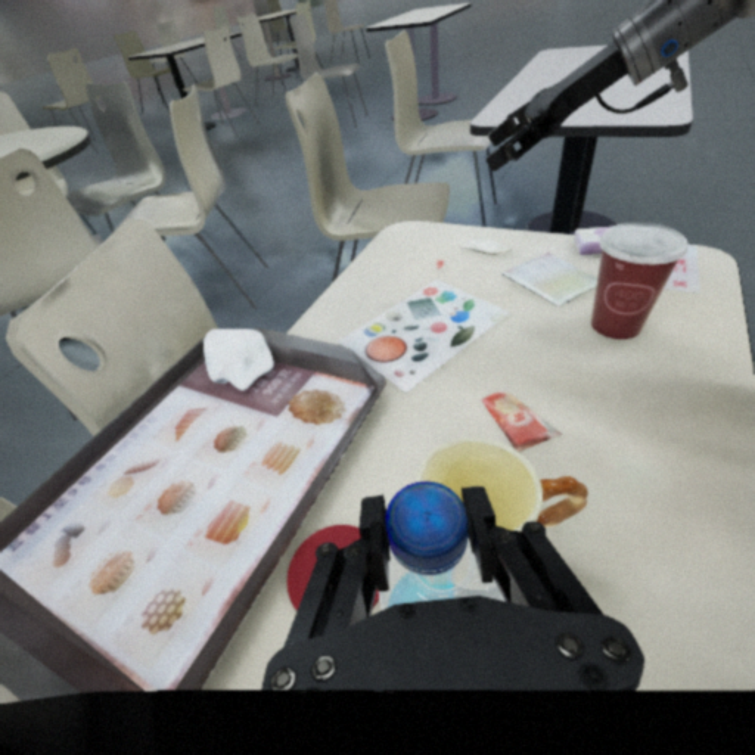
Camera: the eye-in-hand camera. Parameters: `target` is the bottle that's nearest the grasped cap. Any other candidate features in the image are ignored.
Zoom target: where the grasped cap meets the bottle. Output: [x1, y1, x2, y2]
[360, 470, 520, 630]
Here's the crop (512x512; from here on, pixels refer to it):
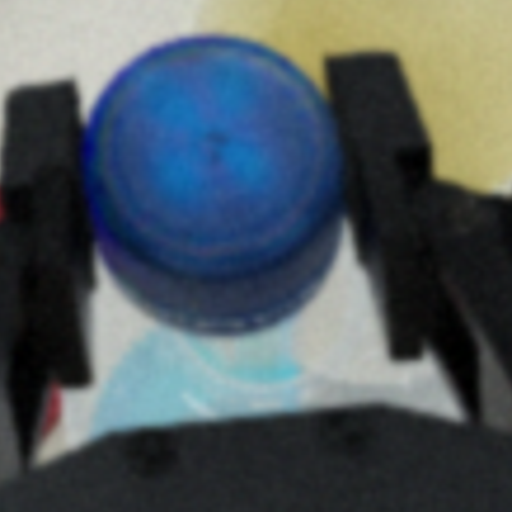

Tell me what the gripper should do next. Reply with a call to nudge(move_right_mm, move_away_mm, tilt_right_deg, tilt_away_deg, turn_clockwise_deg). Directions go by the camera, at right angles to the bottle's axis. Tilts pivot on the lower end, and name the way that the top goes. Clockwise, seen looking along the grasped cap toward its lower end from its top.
nudge(5.0, 7.0, 0, 1, 0)
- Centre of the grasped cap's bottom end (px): (216, 211)
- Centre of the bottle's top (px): (255, 240)
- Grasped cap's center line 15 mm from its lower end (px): (211, 152)
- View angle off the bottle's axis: 25 deg
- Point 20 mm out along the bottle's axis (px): (252, 170)
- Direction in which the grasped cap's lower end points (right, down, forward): [0.12, 0.71, 0.70]
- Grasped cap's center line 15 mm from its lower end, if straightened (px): (211, 151)
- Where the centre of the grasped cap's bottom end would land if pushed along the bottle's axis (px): (222, 291)
